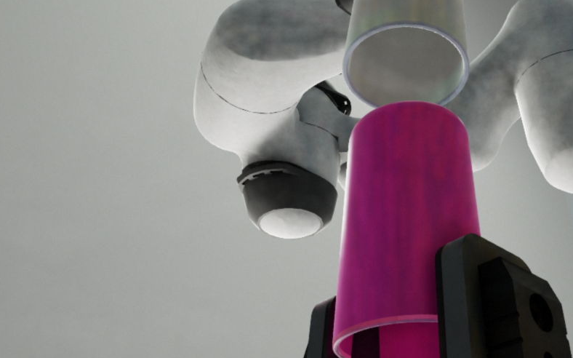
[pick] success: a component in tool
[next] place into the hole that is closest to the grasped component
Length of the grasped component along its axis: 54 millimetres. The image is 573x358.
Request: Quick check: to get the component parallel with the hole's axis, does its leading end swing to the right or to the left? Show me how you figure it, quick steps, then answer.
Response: Leading end at [407, 129]
50 mm back along its center line: [422, 329]
If it were straight, that would be at [410, 322]
The difference has a component of 12.7 px to the right
At about 5.01 px/mm, that's 12.7 / 5.01 = 2.5 mm
Its back end leans asin(2.5 / 50) = 3° that way, so its leading end points to the left
Answer: right
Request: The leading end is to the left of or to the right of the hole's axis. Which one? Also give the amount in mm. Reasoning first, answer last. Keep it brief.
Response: Leading end at [407, 129], hole at [405, 72]
Gap along the axis ≈ 22.5 mm
Pushed straight in, it lands at [407, 68]
Its miss has a component of 1.7 px to the right
Scale that way ≈ 3.56 px/mm
Offset = 1.7 / 3.56 = 0.5 mm
Answer: 0.5 mm right
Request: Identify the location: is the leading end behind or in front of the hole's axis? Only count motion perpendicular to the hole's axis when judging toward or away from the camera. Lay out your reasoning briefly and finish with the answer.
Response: Leading end at [407, 129], hole at [405, 72]
Gap along the axis ≈ 22.5 mm
Pushed straight in, it lands at [407, 68]
Its miss has a component of 3.9 px toward the viewer
Scale that way ≈ 2.56 px/mm
Offset = 3.9 / 2.56 = 1.5 mm
Answer: in front
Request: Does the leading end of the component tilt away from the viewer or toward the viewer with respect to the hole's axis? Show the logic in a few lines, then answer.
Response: If it were straight, the component would be seen about 49° from end-on
It's seen about 54° from end-on
Its back end leans 54 - 49 = 5° away from the viewer, so its leading end points toward the viewer
Answer: toward
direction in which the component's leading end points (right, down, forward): [-0.03, -0.77, 0.63]
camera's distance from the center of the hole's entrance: 17.2 cm
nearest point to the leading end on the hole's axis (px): [406, 133]
